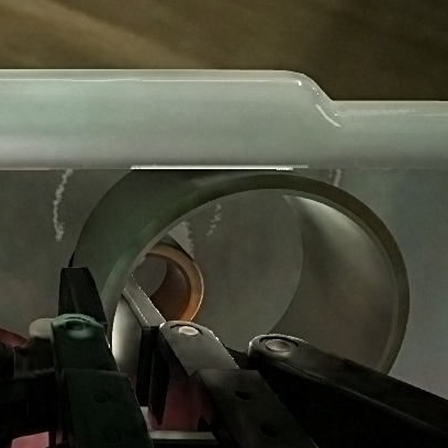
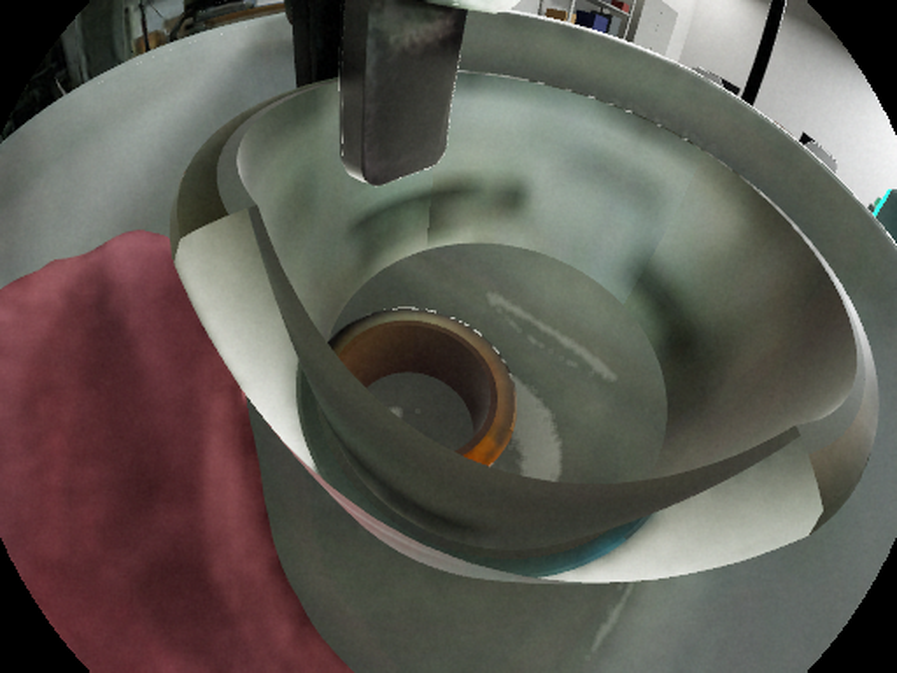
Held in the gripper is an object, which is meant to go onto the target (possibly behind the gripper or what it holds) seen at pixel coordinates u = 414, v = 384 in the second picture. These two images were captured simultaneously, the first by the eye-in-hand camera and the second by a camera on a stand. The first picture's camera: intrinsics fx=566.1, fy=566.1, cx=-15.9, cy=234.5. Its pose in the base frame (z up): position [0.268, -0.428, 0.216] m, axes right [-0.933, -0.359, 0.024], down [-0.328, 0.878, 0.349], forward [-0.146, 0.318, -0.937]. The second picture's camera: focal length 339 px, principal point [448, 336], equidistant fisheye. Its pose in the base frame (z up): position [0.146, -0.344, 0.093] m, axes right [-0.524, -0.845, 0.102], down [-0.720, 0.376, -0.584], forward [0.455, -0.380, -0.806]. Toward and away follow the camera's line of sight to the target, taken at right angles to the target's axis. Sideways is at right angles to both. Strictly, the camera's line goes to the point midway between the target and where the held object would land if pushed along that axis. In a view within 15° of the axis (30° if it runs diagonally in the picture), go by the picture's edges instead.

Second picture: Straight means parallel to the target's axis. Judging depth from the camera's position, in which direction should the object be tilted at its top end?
Toward the camera's position
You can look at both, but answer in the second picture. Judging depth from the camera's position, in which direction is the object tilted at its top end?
Away from the camera's position
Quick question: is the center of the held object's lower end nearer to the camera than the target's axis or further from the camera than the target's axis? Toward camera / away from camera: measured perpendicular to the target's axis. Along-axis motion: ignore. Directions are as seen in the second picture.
Further
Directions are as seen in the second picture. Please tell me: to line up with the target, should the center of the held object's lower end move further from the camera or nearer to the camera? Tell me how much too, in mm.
Nearer, 8 mm
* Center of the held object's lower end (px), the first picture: [193, 271]
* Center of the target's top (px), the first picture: [140, 295]
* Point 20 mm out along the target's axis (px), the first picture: [157, 322]
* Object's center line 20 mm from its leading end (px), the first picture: [214, 294]
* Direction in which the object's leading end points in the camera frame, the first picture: [0.01, -0.30, 0.95]
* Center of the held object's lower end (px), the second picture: [513, 352]
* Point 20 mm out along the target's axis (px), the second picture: [416, 329]
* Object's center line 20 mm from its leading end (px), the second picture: [543, 279]
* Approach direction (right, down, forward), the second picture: [-0.10, 0.58, 0.81]
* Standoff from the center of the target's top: 10 mm
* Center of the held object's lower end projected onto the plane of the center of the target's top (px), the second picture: [502, 377]
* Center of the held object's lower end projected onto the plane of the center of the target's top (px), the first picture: [182, 259]
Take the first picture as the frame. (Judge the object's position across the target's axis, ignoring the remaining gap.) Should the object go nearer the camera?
No
